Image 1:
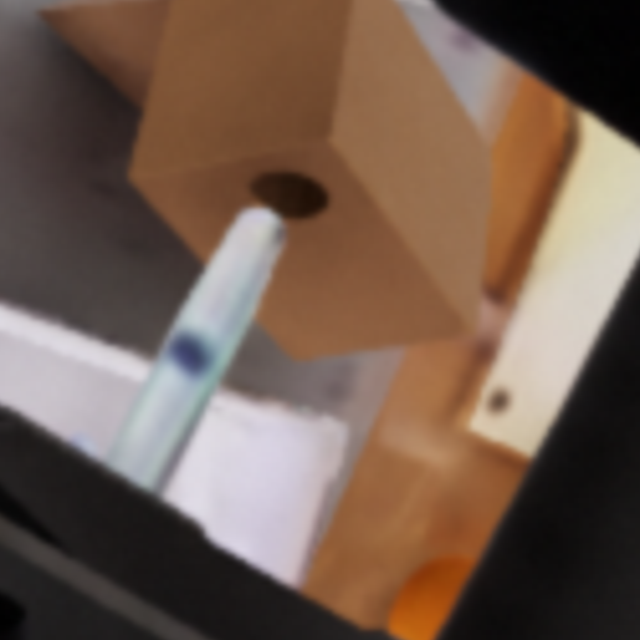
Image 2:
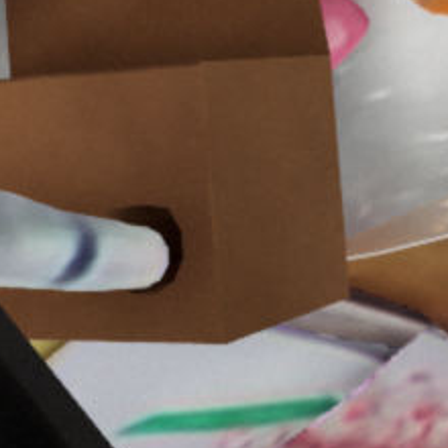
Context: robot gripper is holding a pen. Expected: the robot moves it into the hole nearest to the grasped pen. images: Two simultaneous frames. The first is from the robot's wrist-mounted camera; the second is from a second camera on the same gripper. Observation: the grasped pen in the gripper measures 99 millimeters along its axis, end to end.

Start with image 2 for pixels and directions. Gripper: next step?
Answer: Swing the pen's tail end 8 degrees down in the image and 11 degrees away from the camera, pivoting on its leading end. Shift the pen 1 mm up in the image and 5 mm away from the camera. Then guide it straight in.
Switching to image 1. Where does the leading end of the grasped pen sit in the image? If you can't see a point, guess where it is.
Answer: (266, 218)
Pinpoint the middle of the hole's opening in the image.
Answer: (287, 195)
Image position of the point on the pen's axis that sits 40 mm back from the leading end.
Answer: (142, 459)
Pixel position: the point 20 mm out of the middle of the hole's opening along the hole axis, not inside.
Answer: (265, 318)
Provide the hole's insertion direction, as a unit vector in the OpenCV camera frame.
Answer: [0.16, -0.78, 0.60]
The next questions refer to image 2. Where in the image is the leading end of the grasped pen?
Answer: (145, 257)
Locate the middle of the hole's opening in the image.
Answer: (140, 245)
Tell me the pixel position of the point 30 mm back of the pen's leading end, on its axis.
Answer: (27, 243)
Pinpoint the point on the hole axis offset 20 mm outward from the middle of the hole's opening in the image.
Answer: (43, 268)
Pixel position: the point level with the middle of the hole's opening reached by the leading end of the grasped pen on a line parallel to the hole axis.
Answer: (178, 249)
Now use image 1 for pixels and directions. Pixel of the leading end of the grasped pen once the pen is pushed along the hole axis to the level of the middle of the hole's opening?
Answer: (274, 174)
